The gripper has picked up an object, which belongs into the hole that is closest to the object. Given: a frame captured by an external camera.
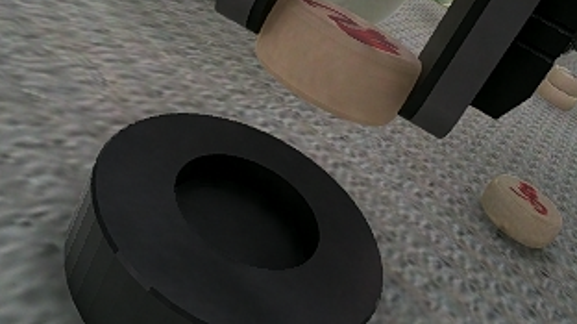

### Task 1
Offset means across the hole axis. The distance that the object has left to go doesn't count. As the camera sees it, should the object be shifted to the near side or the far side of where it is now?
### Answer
the far side
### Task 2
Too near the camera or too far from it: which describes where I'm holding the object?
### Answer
Too near the camera.
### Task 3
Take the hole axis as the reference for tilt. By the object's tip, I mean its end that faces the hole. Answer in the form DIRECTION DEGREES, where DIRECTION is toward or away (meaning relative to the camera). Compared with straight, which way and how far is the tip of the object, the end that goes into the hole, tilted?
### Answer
toward 6
